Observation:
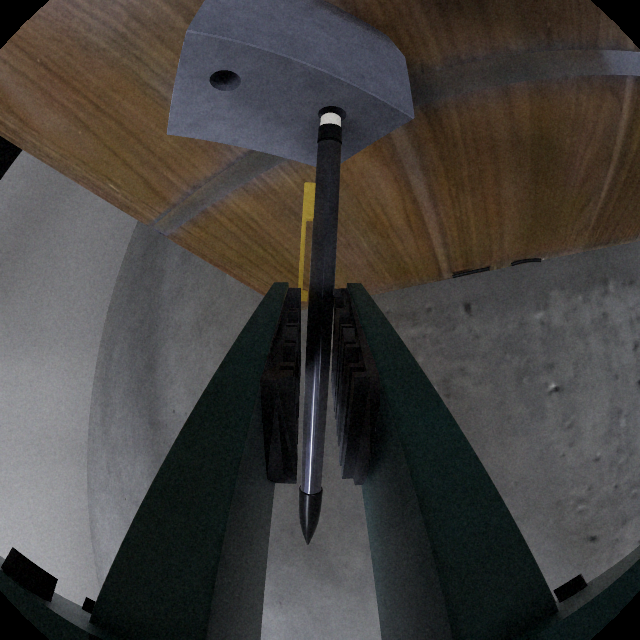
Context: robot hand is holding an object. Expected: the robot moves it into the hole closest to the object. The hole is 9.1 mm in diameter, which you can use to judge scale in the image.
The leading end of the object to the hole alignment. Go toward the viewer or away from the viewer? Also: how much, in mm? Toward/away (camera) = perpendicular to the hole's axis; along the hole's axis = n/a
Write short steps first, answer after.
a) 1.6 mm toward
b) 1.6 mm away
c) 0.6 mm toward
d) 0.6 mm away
Leading end at (331, 116), hole at (332, 114)
Gap along the axis ≈ 2.2 mm
Pushed straight in, it lands at (331, 111)
Its miss has a component of 3.0 px toward the viewer
Scale that way ≈ 1.89 px/mm
Offset = 3.0 / 1.89 = 1.6 mm
Final answer: b

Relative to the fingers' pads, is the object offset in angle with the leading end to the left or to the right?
right

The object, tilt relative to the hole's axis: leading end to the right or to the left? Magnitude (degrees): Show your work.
Leading end at (331, 116)
50 mm back along its center line: (322, 272)
If it were straight, that would be at (324, 270)
The difference has a component of 1.8 px to the left
At about 3.72 px/mm, that's 1.8 / 3.72 = 0.5 mm
Its tail end leans asin(0.5 / 50) = 1° that way, so its leading end points to the right
Final answer: 1 degree right

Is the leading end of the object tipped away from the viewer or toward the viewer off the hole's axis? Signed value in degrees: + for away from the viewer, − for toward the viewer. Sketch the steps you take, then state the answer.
Leading end at (331, 116)
50 mm back along its center line: (322, 272)
If it were straight, that would be at (324, 270)
The difference has a component of 2.9 px away from the viewer
At about 0.58 px/mm, that's 2.9 / 0.58 = 5.0 mm
Its tail end leans asin(5.0 / 50) = 6° that way, so its leading end points toward the viewer
Final answer: -6

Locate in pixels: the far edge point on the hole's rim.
(331, 122)

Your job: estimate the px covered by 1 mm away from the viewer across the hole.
1.9

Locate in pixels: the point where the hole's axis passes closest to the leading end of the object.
(331, 119)
